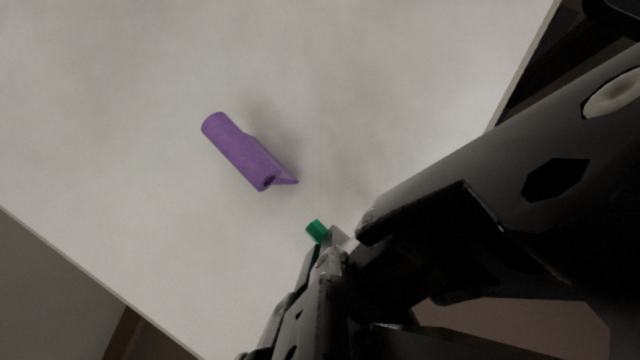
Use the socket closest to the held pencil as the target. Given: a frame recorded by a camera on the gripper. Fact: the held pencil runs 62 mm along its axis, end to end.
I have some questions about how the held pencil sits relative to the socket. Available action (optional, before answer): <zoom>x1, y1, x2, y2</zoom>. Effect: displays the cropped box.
<zoom>200, 160, 320, 280</zoom>
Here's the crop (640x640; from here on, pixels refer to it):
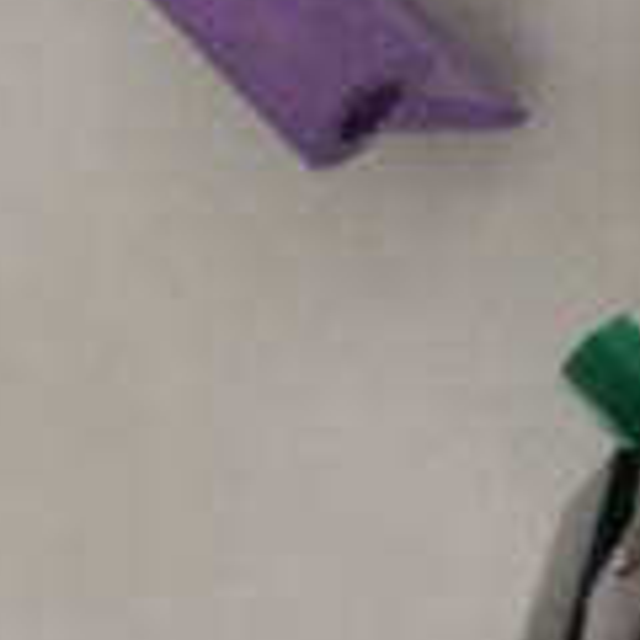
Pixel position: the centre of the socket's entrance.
(372, 111)
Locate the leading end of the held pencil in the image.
(590, 347)
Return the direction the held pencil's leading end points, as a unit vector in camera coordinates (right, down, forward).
[-0.69, -0.65, 0.31]
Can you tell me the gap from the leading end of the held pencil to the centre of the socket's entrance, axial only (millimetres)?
32.0
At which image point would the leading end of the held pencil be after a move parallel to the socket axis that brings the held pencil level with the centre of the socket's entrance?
(340, 88)
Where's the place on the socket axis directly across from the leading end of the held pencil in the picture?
(604, 350)
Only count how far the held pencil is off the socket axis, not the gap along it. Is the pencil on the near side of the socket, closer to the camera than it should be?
Yes
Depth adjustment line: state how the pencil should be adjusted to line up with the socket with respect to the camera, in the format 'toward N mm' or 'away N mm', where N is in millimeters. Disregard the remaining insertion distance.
away 10.8 mm
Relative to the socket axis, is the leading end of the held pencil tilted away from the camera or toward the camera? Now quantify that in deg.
7 degrees away
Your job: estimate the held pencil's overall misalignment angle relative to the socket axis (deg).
7
